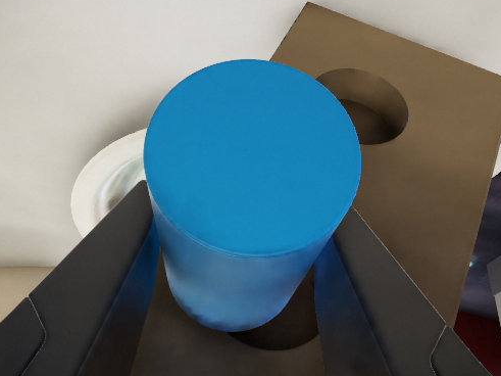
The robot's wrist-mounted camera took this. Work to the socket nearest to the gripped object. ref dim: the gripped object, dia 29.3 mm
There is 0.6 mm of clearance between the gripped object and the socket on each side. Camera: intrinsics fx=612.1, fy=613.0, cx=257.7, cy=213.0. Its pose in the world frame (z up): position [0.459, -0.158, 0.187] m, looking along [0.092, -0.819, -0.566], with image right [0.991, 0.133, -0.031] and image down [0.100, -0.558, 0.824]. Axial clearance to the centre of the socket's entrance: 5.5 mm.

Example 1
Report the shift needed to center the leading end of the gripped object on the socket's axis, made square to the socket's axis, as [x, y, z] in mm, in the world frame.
[9.6, 0.0, 1.6]
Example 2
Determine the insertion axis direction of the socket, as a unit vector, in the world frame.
[0.00, -1.00, 0.00]
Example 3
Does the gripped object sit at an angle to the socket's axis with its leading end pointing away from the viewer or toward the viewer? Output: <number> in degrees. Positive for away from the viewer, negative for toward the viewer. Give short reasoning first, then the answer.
If it were straight, the gripped object would be seen about 30° from end-on
It's seen about 15° from end-on
Its back end leans 30 - 15 = 15° toward the viewer, so its leading end points away from the viewer
Answer: 15
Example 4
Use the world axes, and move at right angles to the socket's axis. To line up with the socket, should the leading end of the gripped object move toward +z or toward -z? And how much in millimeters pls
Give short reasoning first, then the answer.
Move to the right ≈ 9.7 mm, along [0.98, 0.00, 0.19]
Move away from the viewer ≈ 0.3 mm, along [0.19, 0.00, -0.98]
z: 9.7 × 0.19 + 0.3 × -0.98 = 1.5 mm
Answer: 1.5 mm +z
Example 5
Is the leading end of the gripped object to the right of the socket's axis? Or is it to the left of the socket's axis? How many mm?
9.7 mm left
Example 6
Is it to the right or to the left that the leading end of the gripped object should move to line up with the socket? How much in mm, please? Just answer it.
9.7 mm right
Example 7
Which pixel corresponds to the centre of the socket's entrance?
(270, 287)
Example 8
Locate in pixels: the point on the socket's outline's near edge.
(256, 348)
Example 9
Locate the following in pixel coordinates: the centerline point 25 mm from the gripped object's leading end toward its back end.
(238, 231)
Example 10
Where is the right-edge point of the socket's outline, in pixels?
(334, 304)
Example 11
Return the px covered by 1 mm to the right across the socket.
4.3
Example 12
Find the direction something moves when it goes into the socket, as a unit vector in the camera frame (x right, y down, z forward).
[-0.13, 0.56, 0.82]
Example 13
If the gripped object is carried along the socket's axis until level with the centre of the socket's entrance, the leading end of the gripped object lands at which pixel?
(230, 278)
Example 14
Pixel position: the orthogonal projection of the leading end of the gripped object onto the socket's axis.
(274, 276)
